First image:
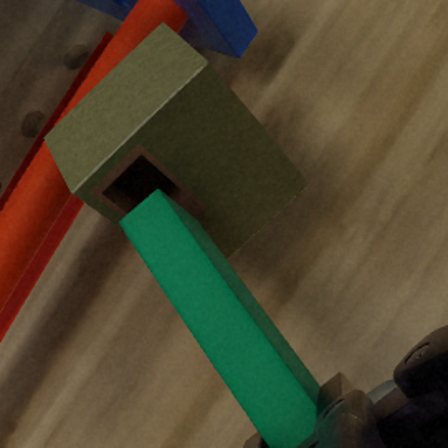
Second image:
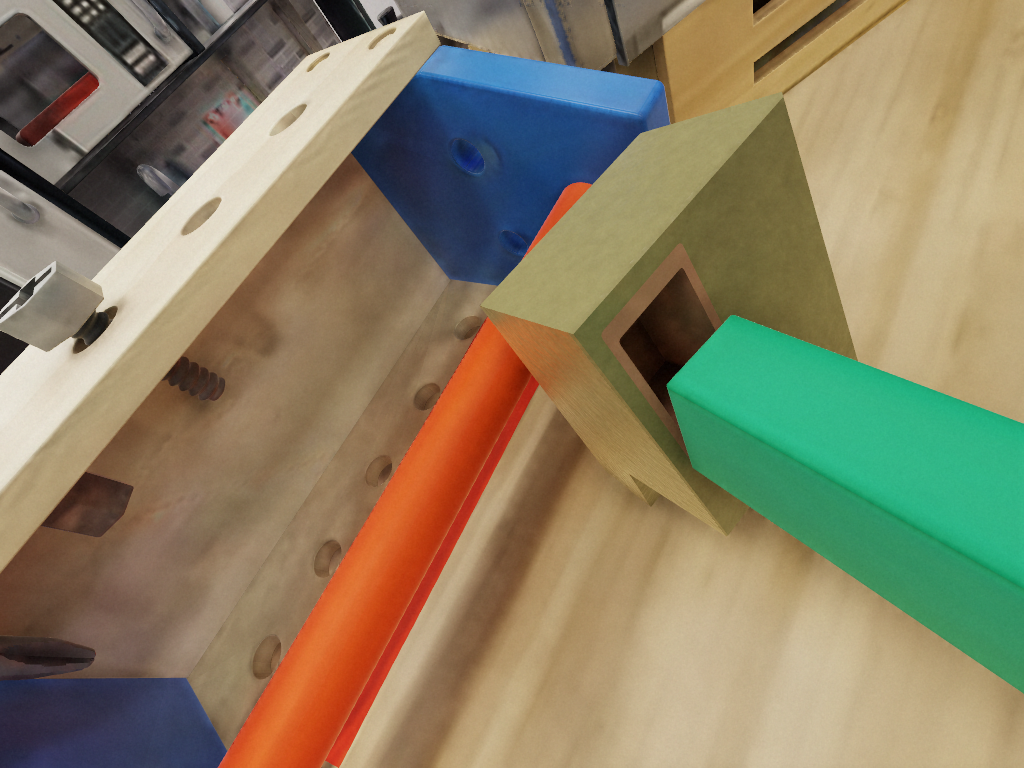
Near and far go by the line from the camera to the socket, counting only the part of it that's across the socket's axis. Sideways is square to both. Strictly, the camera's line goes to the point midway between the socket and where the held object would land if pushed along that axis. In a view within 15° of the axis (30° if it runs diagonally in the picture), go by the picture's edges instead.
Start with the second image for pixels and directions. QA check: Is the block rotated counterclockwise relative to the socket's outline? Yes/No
No
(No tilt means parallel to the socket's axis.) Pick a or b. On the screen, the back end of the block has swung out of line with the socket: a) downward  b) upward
a
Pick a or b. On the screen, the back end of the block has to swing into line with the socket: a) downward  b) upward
b
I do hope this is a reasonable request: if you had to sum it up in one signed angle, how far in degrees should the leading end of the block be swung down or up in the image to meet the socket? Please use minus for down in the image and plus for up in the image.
-9°
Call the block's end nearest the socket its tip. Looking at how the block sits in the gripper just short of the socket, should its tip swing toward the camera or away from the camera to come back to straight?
Its tip should swing 12° away from the camera.
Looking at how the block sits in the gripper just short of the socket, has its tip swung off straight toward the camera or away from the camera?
Its tip has swung 12° toward the camera.
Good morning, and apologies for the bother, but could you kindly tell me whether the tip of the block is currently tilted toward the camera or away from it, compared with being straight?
Toward
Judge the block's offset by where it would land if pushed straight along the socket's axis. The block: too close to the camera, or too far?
Too far
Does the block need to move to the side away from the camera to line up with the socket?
No
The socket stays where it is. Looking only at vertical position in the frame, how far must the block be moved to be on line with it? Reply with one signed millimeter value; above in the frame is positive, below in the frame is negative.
+4.4 mm
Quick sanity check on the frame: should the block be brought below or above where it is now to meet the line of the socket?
Above
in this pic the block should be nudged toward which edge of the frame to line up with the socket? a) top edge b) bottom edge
a
